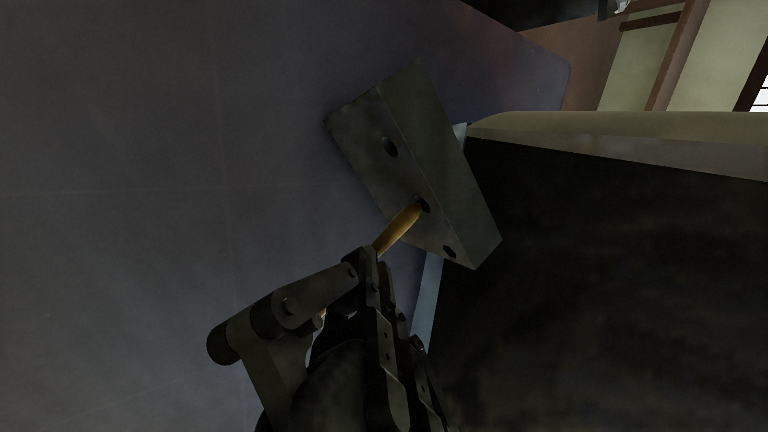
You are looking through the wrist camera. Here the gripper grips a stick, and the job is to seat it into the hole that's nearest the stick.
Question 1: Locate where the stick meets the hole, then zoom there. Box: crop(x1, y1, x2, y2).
crop(360, 170, 460, 270)
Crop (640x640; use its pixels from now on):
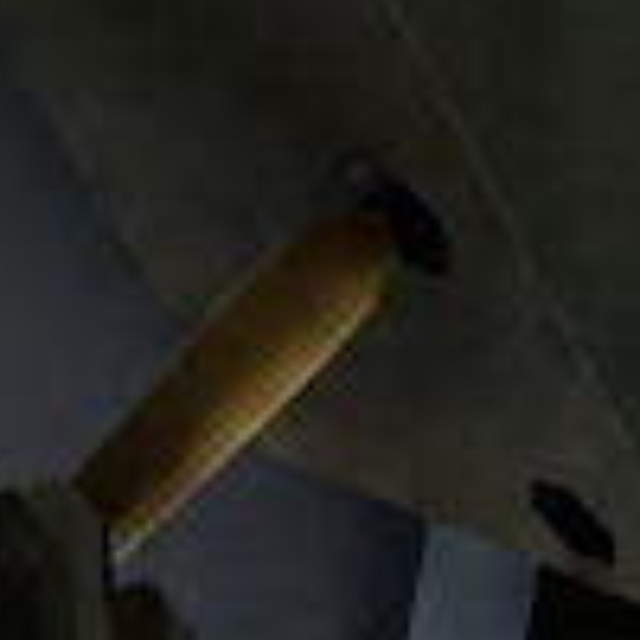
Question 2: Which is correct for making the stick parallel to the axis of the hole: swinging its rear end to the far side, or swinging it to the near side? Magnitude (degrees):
far side, 2°
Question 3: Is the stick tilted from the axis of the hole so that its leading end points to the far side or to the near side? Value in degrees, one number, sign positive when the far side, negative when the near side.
2
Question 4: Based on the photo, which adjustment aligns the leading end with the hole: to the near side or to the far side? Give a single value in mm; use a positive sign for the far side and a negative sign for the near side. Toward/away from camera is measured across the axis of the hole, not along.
-0.1
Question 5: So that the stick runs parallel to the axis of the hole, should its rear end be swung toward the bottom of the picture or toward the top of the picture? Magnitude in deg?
up, 4°
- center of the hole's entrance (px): [399, 221]
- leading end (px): [377, 221]
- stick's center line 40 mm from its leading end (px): [153, 456]
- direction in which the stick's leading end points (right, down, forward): [0.67, -0.67, 0.33]
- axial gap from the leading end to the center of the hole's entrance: 2.1 mm
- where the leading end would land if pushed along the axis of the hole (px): [388, 210]
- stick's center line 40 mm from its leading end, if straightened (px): [134, 441]
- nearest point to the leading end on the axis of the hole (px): [387, 232]
